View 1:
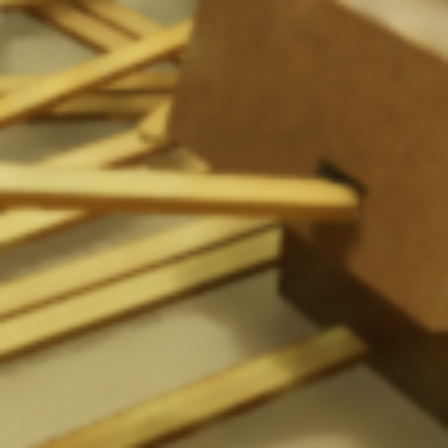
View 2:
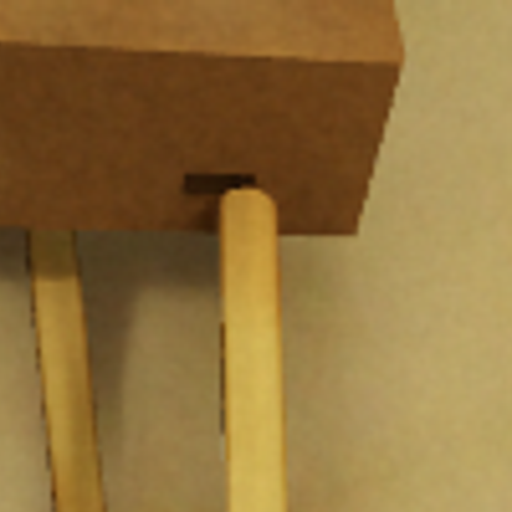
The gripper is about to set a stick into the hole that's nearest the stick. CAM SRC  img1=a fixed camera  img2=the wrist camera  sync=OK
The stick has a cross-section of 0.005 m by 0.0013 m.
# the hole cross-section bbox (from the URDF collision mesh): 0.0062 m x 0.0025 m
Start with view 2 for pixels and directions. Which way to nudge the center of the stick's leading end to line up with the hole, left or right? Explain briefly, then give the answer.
Leading end at (246, 194), hole at (217, 185)
Gap along the axis ≈ 0.8 mm
Pushed straight in, it lands at (245, 187)
Its miss has a component of 27.3 px right
Scale that way ≈ 11.57 px/mm
Offset = 27.3 / 11.57 = 2.4 mm
Answer: Left
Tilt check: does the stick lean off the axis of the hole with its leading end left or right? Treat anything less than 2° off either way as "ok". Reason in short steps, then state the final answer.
Leading end at (246, 194)
20 mm back along its center line: (252, 386)
If it were straight, that would be at (280, 385)
The difference has a component of 27.1 px left
At about 12.05 px/mm, that's 27.1 / 12.05 = 2.2 mm
Its back end leans asin(2.2 / 20) = 6° that way, so its leading end points right
Answer: Right
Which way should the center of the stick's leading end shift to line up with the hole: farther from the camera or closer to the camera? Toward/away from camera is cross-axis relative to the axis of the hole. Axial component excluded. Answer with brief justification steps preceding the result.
View 2: leading end at (246, 194), hole at (217, 185)
View 1: leading end at (351, 201), hole at (339, 186)
Let g be the gap along the axis, d the offset away from view 2's camera, and s the offset to the right in view 2
s ≈ 2.4 mm
In view 2 it looks 1.1 mm out along the axis: 0.72 g + 0.69 d - 0.01 s = 1.1
In view 1 it looks 1.1 mm across the axis (down is positive): 0.99 d + 0.15 s = 1.1
Solving: g = 0.8 mm, d = 0.7 mm
Answer: Closer
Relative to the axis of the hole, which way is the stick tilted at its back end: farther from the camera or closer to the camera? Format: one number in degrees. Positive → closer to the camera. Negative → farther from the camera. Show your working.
Leading end at (246, 194)
20 mm back along its center line: (252, 386)
If it were straight, that would be at (280, 385)
The difference has a component of 2.7 px closer to the camera
At about 7.88 px/mm, that's 2.7 / 7.88 = 0.3 mm
Its back end leans asin(0.3 / 20) = 1° that way, so its leading end points farther from the camera
Answer: 1
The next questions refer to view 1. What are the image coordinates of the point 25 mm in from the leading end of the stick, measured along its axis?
(65, 188)
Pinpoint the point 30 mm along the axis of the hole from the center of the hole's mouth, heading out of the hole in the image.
(15, 183)
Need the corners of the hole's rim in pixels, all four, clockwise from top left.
(320, 156), (368, 188), (359, 217), (311, 184)
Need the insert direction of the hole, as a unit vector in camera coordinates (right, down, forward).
[0.81, 0.00, 0.59]
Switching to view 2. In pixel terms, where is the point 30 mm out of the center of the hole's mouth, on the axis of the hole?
(266, 478)
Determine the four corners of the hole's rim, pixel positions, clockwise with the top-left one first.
(183, 172), (255, 175), (250, 197), (180, 195)
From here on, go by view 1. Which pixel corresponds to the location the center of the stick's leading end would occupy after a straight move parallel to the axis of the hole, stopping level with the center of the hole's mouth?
(358, 201)
